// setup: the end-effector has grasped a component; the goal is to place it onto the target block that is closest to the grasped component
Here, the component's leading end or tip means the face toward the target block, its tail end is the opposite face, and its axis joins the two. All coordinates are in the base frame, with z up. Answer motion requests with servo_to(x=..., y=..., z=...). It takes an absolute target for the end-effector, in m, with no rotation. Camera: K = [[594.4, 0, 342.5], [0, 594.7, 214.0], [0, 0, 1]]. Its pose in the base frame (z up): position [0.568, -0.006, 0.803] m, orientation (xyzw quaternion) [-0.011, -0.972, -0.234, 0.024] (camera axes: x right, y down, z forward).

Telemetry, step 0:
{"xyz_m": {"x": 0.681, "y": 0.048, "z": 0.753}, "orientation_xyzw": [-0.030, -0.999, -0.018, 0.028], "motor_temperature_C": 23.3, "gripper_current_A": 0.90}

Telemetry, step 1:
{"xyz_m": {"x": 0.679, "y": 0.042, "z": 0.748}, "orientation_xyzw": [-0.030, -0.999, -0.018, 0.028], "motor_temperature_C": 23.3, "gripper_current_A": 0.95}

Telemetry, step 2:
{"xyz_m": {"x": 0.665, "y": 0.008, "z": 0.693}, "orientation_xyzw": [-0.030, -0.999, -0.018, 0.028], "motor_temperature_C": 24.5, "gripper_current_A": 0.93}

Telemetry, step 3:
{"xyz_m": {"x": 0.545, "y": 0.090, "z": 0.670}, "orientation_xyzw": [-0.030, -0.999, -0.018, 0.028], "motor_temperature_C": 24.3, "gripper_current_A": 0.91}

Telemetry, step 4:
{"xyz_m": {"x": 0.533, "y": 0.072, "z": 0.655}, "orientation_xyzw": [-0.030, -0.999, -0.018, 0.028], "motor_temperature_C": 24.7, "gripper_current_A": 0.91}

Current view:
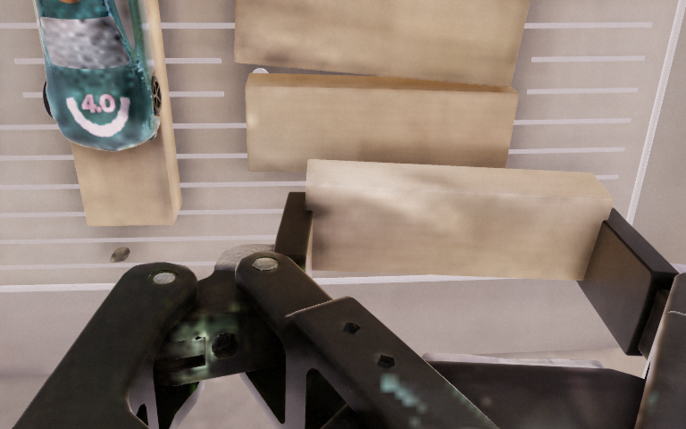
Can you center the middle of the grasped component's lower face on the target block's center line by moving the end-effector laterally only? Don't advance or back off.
servo_to(x=0.549, y=0.056, z=0.655)
